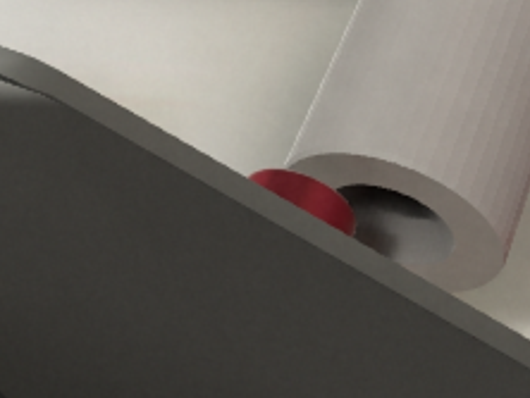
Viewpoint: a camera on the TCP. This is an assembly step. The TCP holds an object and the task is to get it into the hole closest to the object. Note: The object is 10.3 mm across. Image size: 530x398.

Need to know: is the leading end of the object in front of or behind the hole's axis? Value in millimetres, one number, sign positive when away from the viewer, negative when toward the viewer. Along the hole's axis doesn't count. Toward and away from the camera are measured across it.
-4
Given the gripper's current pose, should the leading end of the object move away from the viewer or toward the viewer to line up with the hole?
away
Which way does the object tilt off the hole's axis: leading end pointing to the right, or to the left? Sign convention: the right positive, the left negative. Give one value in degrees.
0
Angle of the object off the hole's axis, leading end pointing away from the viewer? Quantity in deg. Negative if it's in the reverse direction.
-1
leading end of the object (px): (305, 190)
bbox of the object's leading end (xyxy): [250, 154, 362, 224]
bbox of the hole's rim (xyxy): [325, 184, 455, 265]
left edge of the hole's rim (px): (325, 198)
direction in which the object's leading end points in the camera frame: [0.32, -0.71, 0.62]
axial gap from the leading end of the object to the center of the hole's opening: 2 mm
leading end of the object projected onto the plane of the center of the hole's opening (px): (315, 168)
